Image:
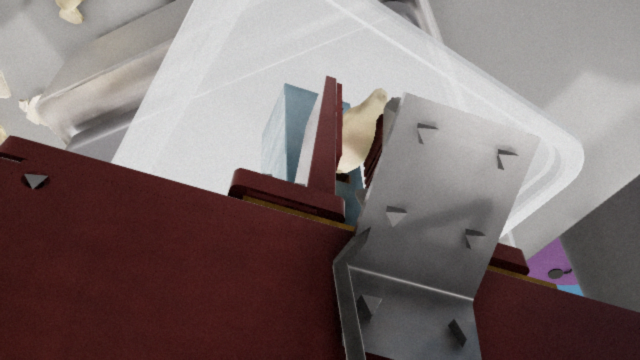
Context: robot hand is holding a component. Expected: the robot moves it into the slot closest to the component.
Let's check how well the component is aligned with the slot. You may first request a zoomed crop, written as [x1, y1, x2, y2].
[270, 80, 410, 220]
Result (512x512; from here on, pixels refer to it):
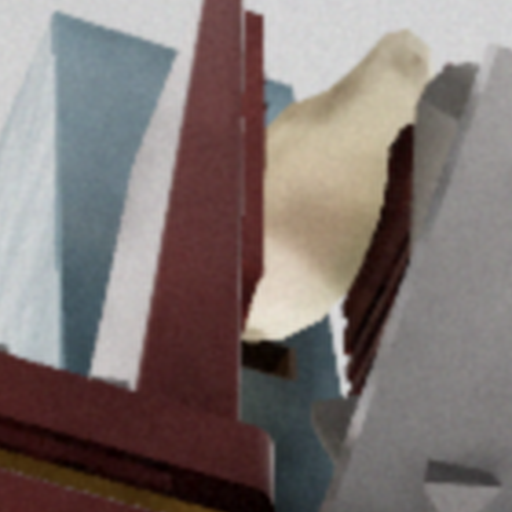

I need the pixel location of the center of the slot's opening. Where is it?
(208, 340)

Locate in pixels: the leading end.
(235, 329)

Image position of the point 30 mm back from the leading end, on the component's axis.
(385, 83)

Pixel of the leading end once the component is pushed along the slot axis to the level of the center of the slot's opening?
(228, 341)

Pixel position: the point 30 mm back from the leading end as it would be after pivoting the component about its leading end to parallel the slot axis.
(369, 96)

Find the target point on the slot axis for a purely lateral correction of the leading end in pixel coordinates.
(214, 329)

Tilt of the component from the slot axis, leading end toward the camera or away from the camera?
Toward

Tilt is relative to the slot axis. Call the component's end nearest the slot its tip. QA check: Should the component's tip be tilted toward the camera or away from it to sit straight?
The tip should be tilted 8° away from the camera.

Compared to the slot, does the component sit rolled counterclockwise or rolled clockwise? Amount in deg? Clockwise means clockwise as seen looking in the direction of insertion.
Clockwise, 5°

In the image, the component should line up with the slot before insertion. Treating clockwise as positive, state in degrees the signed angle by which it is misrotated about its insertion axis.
+5°

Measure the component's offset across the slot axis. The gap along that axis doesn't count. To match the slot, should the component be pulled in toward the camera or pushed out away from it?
Pulled in

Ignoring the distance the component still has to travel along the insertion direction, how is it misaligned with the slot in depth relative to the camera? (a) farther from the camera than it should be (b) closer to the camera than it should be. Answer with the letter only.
a
